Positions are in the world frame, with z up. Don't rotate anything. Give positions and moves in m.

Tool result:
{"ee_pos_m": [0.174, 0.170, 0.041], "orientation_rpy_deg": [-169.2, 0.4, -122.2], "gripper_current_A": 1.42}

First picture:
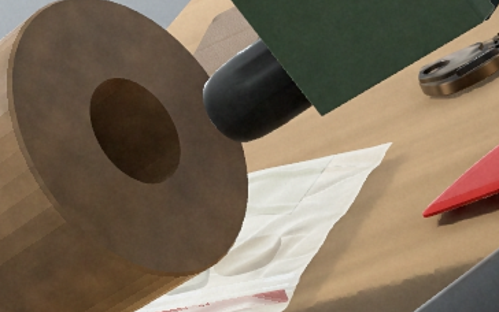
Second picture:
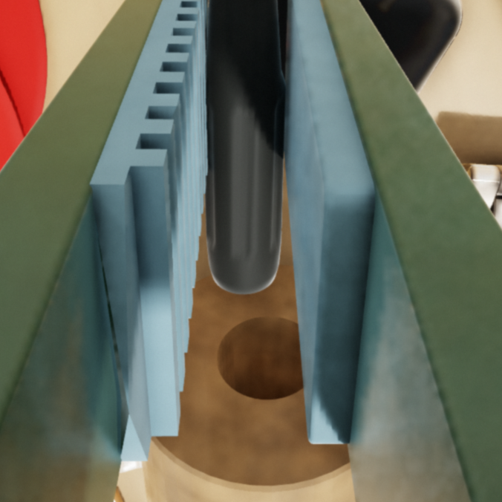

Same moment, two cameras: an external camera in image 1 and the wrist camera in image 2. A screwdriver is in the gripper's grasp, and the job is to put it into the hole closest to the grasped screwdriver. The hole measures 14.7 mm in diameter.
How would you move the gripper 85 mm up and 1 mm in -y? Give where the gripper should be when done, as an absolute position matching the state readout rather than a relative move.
[0.174, 0.169, 0.126]
